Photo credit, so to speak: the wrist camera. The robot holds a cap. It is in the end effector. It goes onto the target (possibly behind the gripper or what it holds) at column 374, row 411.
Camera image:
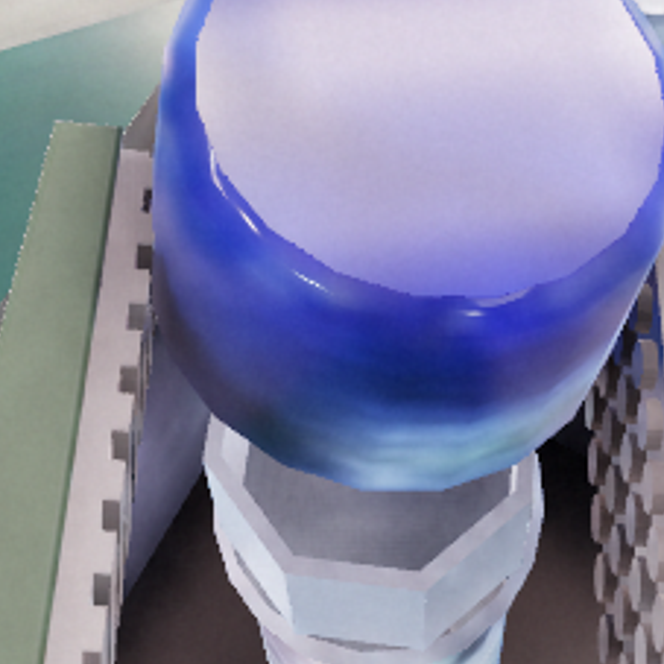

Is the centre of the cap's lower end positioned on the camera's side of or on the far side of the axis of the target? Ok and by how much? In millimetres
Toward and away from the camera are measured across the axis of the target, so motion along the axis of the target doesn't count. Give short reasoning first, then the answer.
Leading end at [383, 254], target at [374, 411]
Gap along the axis ≈ 26.8 mm
Pushed straight on, it lands at [386, 392]
Its miss has a component of 18.5 px away from the camera
Scale that way ≈ 12.03 px/mm
Offset = 18.5 / 12.03 = 1.5 mm
So: 1.5 mm to the far side

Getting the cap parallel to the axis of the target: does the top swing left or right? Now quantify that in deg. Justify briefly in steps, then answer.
Leading end at [383, 254]
20 mm back along its center line: [427, 94]
If it were straight, that would be at [379, 119]
The difference has a component of 49.3 px right
At about 15.64 px/mm, that's 49.3 / 15.64 = 3.2 mm
Its top leans asin(3.2 / 20) = 9° that way, so its leading end points left
So: 9 degrees left

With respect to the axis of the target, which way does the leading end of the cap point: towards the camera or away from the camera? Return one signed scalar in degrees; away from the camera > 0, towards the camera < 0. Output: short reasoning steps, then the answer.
Leading end at [383, 254]
20 mm back along its center line: [427, 94]
If it were straight, that would be at [379, 119]
The difference has a component of 25.6 px away from the camera
At about 13.98 px/mm, that's 25.6 / 13.98 = 1.8 mm
Its top leans asin(1.8 / 20) = 5° that way, so its leading end points towards the camera
So: -5

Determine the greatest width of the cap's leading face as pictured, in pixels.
476

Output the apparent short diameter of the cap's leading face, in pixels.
420

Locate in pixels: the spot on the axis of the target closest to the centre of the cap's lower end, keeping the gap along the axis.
[368, 275]

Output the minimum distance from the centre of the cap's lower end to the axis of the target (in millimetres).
1.9
